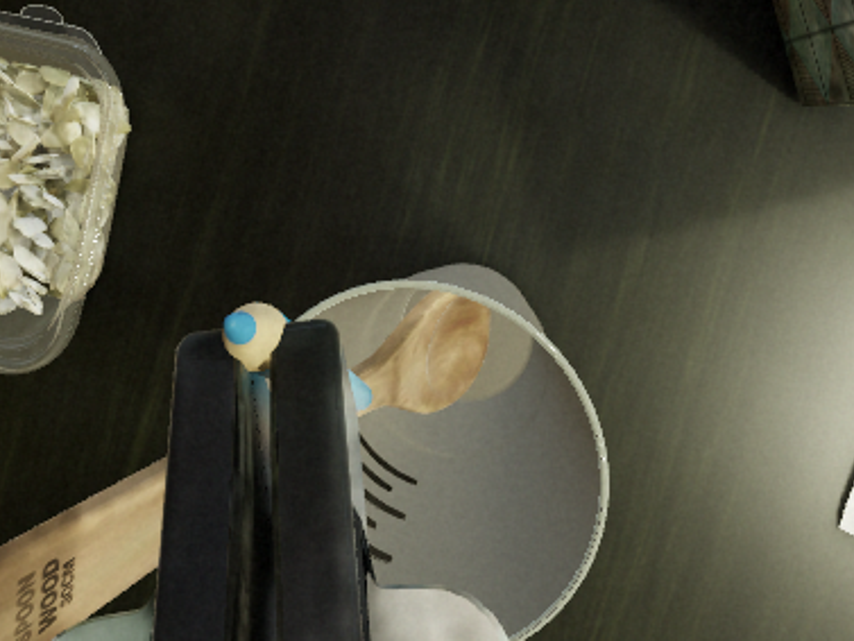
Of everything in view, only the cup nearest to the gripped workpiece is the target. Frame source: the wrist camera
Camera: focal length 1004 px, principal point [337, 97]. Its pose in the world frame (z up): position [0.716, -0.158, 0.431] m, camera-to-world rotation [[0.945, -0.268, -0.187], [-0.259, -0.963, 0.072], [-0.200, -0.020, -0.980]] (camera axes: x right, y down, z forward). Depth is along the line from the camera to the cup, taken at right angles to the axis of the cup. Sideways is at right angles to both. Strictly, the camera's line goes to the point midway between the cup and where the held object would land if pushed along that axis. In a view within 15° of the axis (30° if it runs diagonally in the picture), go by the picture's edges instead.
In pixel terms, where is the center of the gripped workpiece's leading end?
[358, 396]
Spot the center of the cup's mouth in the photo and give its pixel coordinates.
[413, 472]
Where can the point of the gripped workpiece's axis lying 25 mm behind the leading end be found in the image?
[351, 392]
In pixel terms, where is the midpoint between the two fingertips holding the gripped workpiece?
[269, 370]
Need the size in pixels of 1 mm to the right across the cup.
4.0
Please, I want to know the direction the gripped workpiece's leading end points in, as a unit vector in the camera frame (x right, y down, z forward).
[0.09, 0.32, 0.94]
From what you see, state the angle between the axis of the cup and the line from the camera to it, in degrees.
20.5
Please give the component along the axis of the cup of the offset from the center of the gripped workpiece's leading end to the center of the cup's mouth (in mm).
4.3
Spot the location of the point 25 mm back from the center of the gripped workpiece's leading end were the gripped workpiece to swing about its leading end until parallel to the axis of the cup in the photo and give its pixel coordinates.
[339, 425]
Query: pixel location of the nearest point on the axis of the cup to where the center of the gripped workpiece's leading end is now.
[411, 478]
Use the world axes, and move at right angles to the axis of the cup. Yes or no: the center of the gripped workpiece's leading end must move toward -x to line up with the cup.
No
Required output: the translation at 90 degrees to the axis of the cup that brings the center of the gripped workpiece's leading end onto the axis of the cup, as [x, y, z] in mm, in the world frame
[7.8, -22.9, 0.0]
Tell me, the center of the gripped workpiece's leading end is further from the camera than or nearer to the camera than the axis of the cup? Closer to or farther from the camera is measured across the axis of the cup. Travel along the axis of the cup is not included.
Nearer
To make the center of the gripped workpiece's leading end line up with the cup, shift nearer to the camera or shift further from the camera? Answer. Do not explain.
Further
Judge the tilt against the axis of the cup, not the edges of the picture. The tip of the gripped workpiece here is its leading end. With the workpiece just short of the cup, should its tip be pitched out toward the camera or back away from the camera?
Out toward the camera
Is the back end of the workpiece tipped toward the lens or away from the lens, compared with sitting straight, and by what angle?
Toward the lens, 18.4°
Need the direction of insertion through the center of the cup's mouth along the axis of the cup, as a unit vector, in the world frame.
[0.00, 0.00, -1.00]
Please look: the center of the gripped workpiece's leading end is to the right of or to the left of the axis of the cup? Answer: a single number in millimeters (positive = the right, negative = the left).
-21.0
